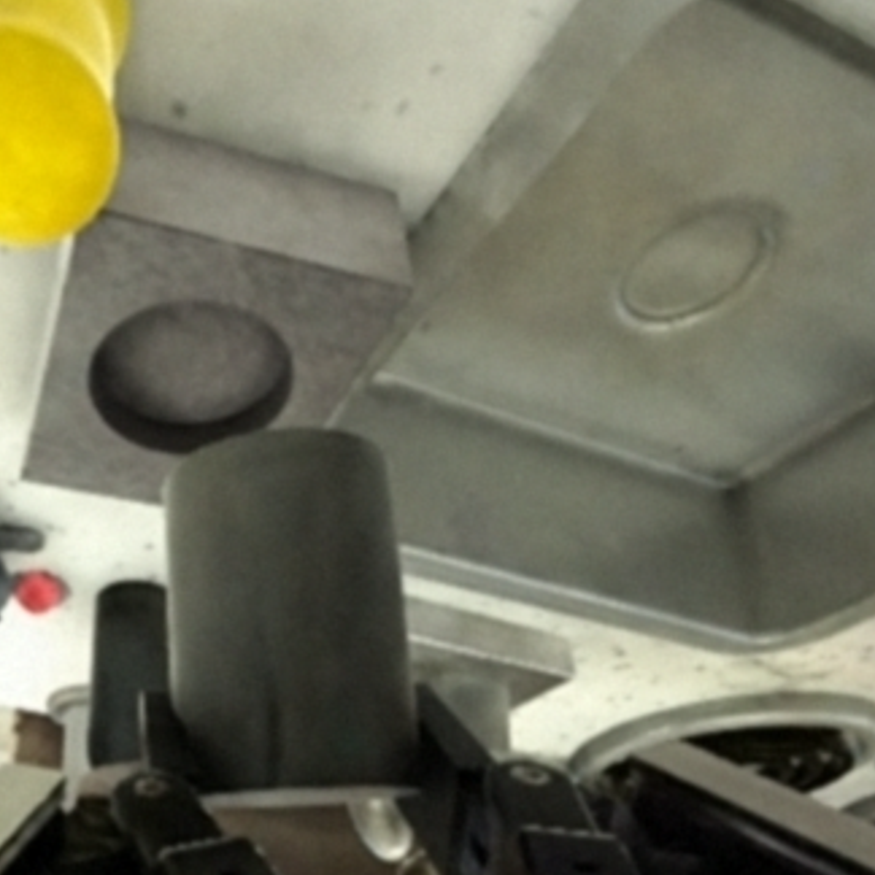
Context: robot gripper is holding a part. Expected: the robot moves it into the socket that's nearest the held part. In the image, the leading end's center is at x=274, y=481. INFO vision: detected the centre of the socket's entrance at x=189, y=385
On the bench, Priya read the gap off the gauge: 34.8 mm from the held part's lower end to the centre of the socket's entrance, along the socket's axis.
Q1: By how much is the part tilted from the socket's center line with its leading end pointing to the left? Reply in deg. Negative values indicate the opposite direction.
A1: 2

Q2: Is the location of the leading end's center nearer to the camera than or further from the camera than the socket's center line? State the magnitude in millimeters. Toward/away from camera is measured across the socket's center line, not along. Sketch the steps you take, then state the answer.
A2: Leading end at x=274, y=481, socket at x=189, y=385
Gap along the axis ≈ 34.8 mm
Pushed straight in, it lands at x=266, y=352
Its miss has a component of 27.0 px nearer to the camera
Scale that way ≈ 3.52 px/mm
Offset = 27.0 / 3.52 = 7.7 mm
Final answer: Nearer, 7.7 mm

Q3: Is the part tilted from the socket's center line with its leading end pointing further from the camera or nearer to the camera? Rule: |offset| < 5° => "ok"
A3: Nearer

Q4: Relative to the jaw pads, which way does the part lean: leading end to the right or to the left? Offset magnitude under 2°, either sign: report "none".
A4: none

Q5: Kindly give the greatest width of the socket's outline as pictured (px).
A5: 206 px

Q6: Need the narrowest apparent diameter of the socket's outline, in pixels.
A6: 154 px

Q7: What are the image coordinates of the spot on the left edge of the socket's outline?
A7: x=88, y=392

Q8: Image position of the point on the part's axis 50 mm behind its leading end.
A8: x=293, y=734

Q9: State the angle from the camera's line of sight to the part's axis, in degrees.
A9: 65°

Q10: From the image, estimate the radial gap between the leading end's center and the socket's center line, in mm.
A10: 18.5 mm
